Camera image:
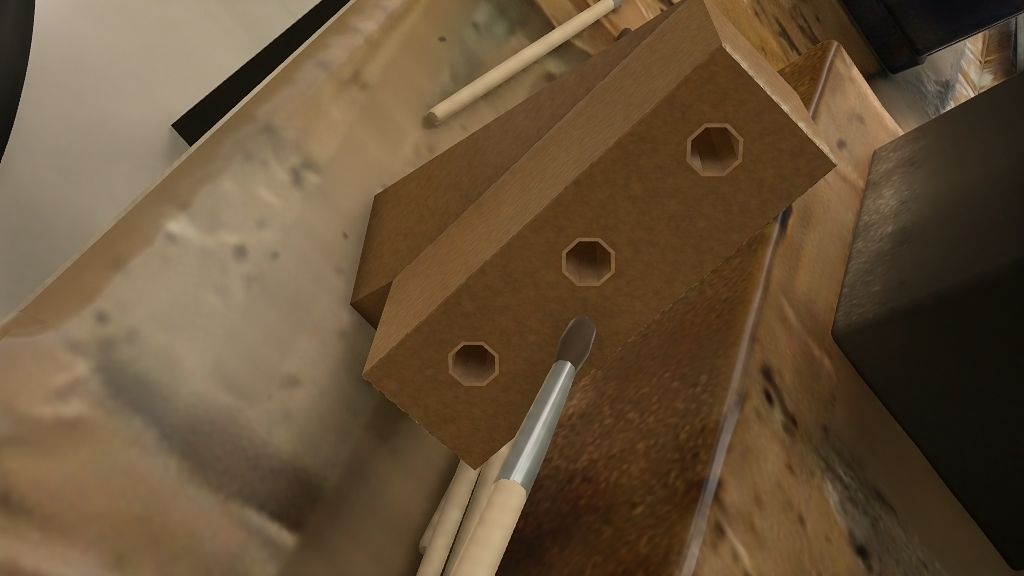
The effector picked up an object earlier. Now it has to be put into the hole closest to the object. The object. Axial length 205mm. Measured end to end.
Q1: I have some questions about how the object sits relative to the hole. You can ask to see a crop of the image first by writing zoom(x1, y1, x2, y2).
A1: zoom(520, 220, 700, 400)
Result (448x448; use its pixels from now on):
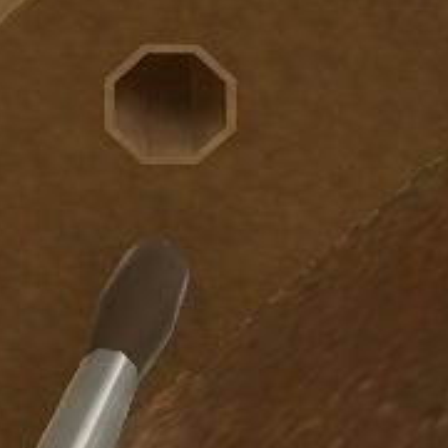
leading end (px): [168, 241]
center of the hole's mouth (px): [170, 104]
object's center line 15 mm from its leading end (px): [120, 348]
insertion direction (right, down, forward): [0.05, -0.43, 0.90]
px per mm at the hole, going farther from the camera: 10.3
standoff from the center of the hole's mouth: 26.6 mm
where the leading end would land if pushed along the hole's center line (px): [166, 106]
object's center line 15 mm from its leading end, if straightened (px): [169, 330]

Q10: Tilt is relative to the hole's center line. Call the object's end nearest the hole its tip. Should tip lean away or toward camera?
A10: away

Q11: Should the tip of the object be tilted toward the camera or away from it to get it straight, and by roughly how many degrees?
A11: Away from the camera, 8°

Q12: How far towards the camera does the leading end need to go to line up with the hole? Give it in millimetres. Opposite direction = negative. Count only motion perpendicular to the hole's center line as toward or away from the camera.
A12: 0.1
